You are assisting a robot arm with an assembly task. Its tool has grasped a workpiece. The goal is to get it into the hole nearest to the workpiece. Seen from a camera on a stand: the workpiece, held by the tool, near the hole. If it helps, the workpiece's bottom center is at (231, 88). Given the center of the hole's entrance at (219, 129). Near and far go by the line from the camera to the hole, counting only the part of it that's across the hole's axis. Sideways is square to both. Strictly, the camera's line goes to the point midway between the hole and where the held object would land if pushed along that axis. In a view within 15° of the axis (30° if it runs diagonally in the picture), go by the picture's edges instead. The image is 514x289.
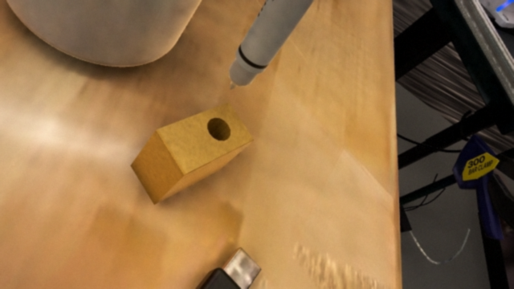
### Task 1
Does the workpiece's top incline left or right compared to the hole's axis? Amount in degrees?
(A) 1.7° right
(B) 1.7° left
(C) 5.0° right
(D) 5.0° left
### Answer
D
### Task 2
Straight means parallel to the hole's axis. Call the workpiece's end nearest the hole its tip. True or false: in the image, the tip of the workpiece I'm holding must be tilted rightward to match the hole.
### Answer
False
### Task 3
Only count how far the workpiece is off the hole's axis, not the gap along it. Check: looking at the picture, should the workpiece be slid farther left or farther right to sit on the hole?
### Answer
Farther right
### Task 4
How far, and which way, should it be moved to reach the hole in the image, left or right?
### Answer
6 mm right
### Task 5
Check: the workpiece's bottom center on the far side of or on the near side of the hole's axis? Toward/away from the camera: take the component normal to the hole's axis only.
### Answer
far side
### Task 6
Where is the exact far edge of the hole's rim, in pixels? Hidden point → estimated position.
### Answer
(225, 121)
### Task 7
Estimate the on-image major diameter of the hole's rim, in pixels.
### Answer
26 px
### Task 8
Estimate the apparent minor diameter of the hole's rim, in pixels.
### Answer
20 px
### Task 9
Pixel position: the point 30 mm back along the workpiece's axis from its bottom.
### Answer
(274, 24)
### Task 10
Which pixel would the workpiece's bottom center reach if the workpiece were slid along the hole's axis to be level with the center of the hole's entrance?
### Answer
(212, 109)
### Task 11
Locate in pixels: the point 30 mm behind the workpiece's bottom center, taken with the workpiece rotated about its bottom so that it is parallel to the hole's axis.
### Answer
(281, 30)
